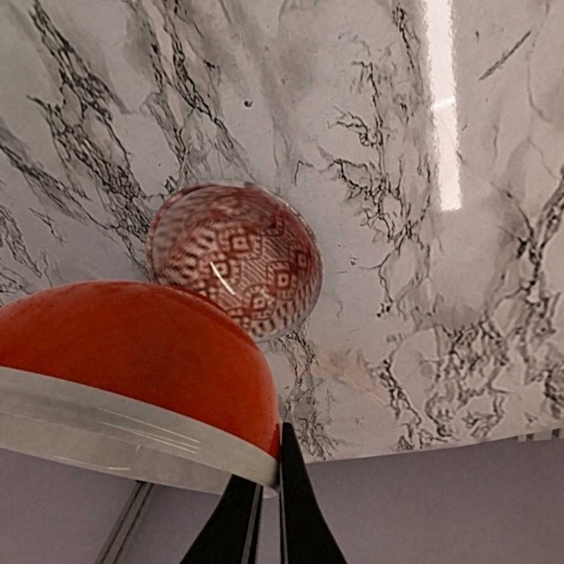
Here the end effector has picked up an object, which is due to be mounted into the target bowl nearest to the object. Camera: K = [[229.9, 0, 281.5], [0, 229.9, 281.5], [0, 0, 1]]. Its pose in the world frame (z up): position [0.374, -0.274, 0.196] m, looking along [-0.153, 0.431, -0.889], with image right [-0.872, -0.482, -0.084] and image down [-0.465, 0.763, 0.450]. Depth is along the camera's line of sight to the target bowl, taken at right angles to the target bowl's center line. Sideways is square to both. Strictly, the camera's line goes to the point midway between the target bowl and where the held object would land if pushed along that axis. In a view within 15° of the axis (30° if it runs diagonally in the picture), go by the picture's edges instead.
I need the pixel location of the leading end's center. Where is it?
(186, 320)

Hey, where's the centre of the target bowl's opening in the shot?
(233, 276)

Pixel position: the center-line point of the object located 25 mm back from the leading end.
(162, 364)

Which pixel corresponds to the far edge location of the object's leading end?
(172, 340)

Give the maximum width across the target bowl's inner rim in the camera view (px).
175

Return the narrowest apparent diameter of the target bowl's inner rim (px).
150

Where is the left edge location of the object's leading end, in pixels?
(135, 297)

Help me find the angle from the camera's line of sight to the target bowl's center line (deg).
30

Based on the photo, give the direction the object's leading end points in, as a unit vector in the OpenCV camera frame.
[0.13, -0.68, 0.72]

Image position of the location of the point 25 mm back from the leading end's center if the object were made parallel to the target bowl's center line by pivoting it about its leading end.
(160, 355)

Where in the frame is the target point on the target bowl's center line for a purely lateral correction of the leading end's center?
(211, 311)

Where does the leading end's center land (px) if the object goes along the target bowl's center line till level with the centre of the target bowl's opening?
(213, 285)

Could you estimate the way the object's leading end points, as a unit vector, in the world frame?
[0.09, -0.27, -0.96]

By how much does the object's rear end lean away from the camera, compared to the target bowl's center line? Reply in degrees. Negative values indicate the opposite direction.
15

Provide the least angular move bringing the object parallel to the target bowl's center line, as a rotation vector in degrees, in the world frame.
[16, 5, 0]

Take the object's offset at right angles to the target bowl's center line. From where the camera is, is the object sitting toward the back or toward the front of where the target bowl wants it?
back

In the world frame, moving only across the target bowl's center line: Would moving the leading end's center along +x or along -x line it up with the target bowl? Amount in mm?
9.2 mm -x

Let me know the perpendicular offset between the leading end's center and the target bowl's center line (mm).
16.0
